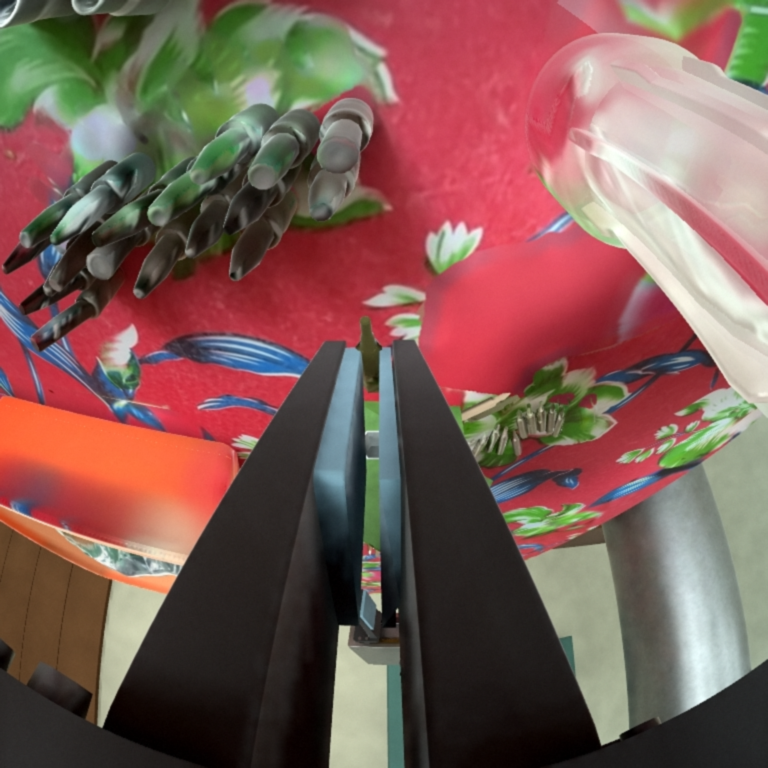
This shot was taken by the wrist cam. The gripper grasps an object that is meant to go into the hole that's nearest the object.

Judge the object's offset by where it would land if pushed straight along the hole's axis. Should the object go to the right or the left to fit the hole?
It should go to the left.

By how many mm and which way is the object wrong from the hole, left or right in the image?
1.7 mm right

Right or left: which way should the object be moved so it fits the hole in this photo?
left

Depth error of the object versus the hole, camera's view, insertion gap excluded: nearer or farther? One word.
farther

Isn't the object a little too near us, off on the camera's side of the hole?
No

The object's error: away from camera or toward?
Away from the camera.
